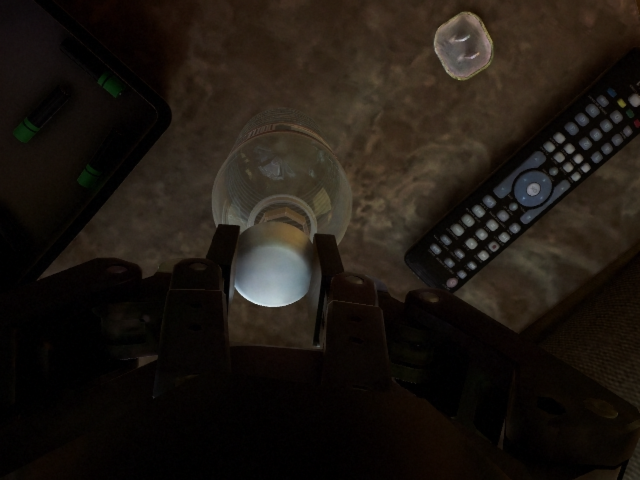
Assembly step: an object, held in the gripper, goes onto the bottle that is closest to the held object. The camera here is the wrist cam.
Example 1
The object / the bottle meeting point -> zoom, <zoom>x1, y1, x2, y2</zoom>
<zoom>200, 170, 360, 330</zoom>
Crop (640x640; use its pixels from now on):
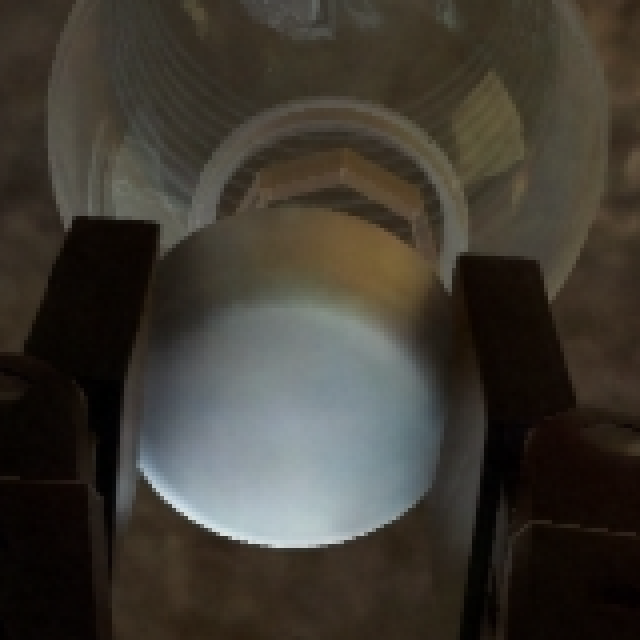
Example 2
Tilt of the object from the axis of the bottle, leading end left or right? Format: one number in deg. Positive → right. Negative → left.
1
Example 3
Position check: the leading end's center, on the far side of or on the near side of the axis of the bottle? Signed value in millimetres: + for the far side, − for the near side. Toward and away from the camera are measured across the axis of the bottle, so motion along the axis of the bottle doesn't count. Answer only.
-5
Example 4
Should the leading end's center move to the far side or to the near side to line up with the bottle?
far side
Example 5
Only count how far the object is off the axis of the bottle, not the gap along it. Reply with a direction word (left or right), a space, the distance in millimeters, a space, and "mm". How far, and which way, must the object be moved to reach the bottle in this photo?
right 3 mm
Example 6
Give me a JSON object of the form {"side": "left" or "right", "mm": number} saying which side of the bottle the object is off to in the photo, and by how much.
{"side": "left", "mm": 3}
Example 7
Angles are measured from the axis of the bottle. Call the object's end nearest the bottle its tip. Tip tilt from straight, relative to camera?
14° toward the camera.
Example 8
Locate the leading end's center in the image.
(295, 345)
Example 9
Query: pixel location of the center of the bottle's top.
(330, 279)
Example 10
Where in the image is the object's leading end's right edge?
(460, 350)
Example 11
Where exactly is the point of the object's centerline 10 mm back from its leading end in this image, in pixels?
(290, 419)
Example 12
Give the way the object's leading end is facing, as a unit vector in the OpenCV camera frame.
[-0.03, -0.54, 0.84]
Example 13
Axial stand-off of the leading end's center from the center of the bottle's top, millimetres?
31 mm
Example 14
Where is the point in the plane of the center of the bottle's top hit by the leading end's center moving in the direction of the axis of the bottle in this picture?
(300, 231)
